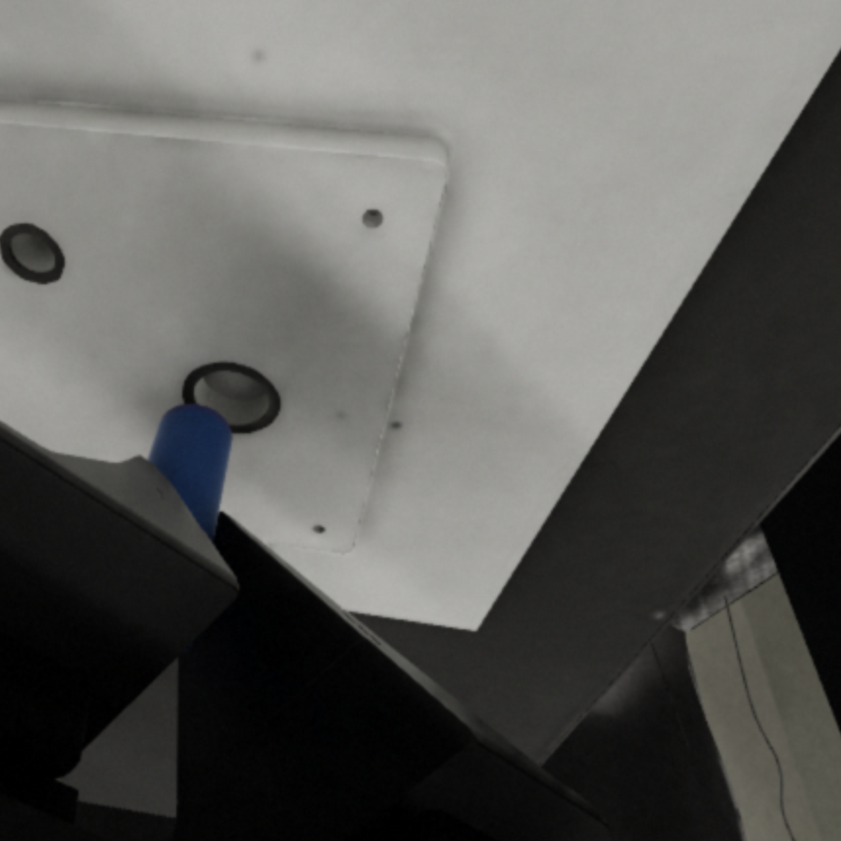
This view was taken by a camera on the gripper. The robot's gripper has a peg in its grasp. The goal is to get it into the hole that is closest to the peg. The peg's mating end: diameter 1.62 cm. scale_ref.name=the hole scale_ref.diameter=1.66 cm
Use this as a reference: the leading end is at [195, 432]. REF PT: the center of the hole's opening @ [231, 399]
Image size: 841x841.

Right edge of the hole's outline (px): [268, 409]

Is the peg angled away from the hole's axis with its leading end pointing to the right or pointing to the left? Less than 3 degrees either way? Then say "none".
none
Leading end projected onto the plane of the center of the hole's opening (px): [203, 405]

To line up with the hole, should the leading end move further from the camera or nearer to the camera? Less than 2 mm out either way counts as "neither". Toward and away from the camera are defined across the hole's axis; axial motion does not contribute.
Nearer
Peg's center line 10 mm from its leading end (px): [187, 463]

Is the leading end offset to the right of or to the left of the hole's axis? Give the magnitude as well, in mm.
5.5 mm left

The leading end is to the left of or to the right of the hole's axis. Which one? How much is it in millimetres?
5.5 mm left

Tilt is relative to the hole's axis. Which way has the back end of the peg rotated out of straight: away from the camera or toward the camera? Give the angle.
Toward the camera, 10°

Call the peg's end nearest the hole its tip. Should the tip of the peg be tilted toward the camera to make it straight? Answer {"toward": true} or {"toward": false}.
{"toward": true}
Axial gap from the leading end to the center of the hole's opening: 8.4 mm
